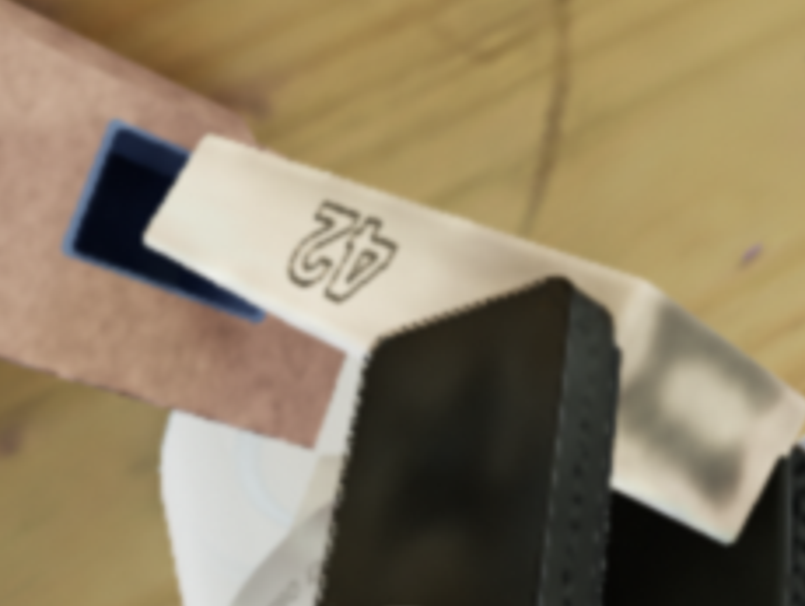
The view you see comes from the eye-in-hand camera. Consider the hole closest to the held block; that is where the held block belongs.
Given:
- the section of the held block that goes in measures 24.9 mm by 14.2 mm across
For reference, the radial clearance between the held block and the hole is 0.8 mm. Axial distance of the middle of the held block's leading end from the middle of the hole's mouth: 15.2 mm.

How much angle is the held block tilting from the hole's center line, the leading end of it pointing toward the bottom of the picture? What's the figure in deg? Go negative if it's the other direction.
-7
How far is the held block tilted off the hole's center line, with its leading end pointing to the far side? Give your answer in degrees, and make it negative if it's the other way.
+3
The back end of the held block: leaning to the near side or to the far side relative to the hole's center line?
Near side
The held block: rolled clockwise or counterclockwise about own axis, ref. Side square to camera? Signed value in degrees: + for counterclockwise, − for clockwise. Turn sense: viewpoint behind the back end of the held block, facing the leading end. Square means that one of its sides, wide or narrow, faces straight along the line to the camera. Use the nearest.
-7
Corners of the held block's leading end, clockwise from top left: (204, 130), (364, 232), (306, 332), (137, 239)
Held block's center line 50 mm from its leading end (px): (511, 344)
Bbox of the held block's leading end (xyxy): [137, 130, 364, 332]
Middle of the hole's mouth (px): (190, 225)
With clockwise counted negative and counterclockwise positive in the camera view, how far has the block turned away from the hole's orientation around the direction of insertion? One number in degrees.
-8°
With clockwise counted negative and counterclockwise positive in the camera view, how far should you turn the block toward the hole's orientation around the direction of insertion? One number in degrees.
+8°
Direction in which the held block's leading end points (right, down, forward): [-0.67, -0.20, 0.72]
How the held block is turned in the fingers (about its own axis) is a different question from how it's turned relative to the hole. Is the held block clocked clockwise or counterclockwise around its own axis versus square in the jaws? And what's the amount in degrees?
Counterclockwise, 1°
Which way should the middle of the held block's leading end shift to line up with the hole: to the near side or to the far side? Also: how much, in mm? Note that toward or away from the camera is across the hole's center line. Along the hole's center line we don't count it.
Near side, 0.2 mm
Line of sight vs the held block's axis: 30°
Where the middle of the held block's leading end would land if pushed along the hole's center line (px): (191, 225)
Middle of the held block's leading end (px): (257, 235)
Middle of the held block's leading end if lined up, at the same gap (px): (256, 235)
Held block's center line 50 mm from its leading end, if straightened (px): (546, 279)
